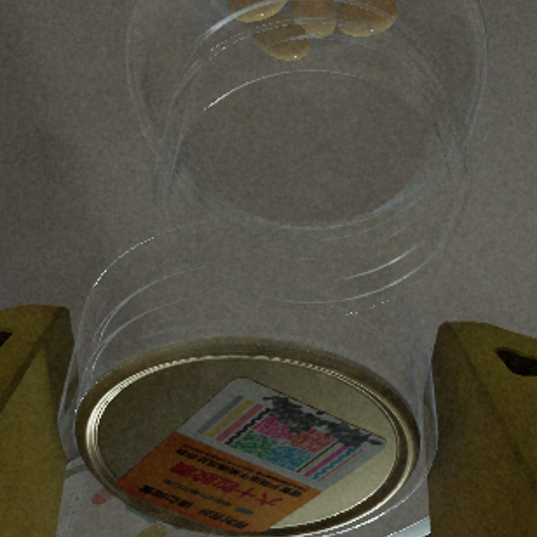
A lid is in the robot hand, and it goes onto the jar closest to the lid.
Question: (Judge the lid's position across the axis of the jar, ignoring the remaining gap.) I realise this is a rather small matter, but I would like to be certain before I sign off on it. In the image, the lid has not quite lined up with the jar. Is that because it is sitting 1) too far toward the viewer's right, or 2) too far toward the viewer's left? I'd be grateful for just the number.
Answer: 2
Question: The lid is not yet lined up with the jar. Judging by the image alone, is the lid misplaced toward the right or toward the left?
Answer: Toward the left
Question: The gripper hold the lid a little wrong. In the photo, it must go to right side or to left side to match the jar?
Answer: Right side
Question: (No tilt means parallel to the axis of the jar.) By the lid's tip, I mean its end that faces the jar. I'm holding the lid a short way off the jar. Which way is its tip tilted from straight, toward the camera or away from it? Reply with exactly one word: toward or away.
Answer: toward
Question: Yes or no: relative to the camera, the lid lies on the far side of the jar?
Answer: Yes
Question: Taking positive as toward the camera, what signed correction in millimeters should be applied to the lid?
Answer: +18 mm
